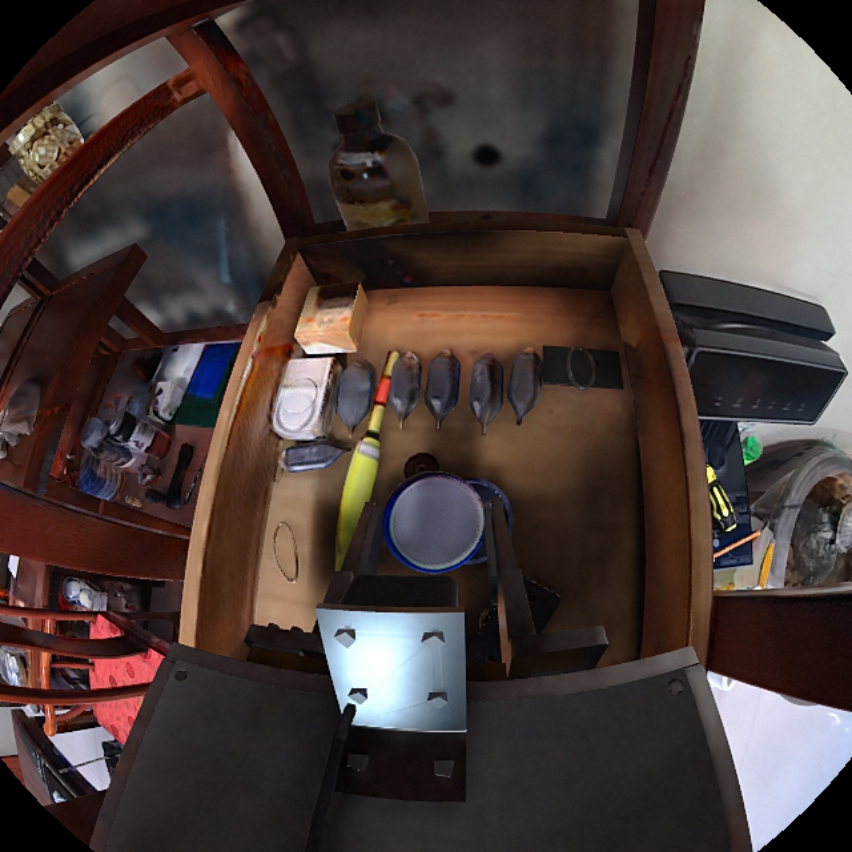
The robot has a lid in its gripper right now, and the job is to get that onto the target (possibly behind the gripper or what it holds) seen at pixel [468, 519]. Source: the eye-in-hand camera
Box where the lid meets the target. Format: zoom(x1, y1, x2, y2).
zoom(260, 390, 540, 670)
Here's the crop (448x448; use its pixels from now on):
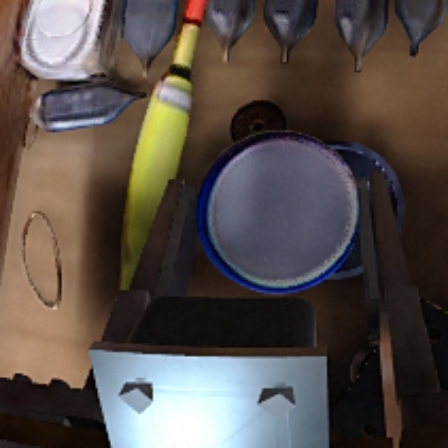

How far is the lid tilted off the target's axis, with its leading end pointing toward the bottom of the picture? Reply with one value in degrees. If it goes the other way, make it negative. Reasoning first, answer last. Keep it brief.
Leading end at (278, 212)
10 mm back along its center line: (275, 204)
If it were straight, that would be at (273, 207)
The difference has a component of 3.0 px toward the top of the picture
At about 3.69 px/mm, that's 3.0 / 3.69 = 0.8 mm
Its back end leans asin(0.8 / 10) = 5° that way, so its leading end points toward the bottom of the picture
So: 5

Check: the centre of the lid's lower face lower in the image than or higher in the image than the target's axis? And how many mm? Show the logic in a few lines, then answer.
Leading end at (278, 212), target at (333, 208)
Gap along the axis ≈ 19.6 mm
Pushed straight on, it lands at (286, 221)
Its miss has a component of 11.3 px toward the bottom of the picture
Scale that way ≈ 3.14 px/mm
Offset = 11.3 / 3.14 = 3.6 mm
So: lower, 3.6 mm
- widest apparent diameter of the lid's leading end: 162 px
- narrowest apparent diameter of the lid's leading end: 156 px
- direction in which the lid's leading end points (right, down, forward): [0.11, 0.46, 0.88]
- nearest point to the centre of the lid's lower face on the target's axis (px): (331, 198)
